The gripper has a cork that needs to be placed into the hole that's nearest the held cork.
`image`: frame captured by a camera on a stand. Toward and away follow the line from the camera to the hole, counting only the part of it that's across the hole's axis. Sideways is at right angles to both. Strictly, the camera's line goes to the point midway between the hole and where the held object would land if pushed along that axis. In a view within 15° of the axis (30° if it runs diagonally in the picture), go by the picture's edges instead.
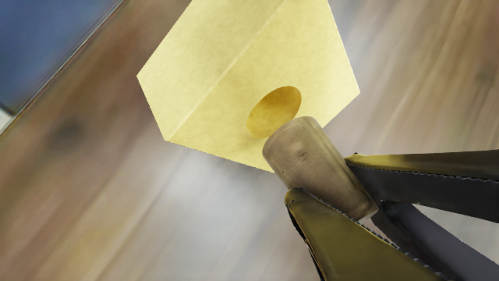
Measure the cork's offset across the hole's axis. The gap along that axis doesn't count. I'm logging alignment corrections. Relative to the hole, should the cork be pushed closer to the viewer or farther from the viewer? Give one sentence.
It should be pushed farther from the viewer.
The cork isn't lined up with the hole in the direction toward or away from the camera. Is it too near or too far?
Too near
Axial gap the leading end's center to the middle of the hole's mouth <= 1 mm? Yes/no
no
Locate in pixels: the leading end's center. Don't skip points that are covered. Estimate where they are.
(289, 139)
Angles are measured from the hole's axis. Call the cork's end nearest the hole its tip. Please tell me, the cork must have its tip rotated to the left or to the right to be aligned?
To the left.
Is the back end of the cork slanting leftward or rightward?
It slants leftward.
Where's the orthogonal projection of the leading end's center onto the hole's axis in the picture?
(295, 137)
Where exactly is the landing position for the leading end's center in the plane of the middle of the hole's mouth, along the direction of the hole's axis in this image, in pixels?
(269, 116)
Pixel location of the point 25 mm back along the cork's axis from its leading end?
(339, 205)
